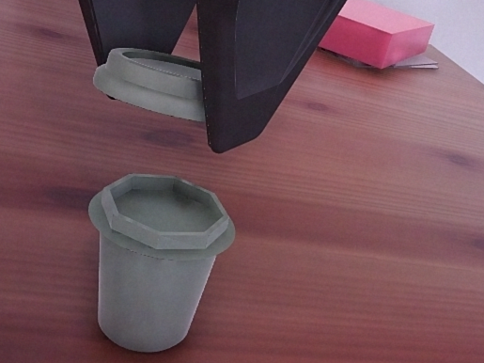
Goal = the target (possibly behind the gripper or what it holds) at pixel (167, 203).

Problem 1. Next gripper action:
Tilt the held lid's rear end 9° closer to the camera, pivoting on its lower end. Shift the held lid 1.8 mm right and 0.9 mm farther from the camera. Then push it straight on.
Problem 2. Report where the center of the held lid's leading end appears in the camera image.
(179, 100)
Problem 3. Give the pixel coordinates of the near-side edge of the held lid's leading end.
(175, 117)
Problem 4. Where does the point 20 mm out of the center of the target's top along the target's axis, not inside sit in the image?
(182, 127)
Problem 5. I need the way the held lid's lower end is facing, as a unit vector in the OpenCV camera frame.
[-0.25, 0.89, 0.38]
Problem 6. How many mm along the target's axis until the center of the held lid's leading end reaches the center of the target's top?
26.4 mm
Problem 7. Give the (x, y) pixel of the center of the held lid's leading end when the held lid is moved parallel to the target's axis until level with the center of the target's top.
(160, 203)
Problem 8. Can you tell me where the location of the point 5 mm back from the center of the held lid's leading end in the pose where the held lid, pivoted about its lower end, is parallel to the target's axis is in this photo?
(183, 78)
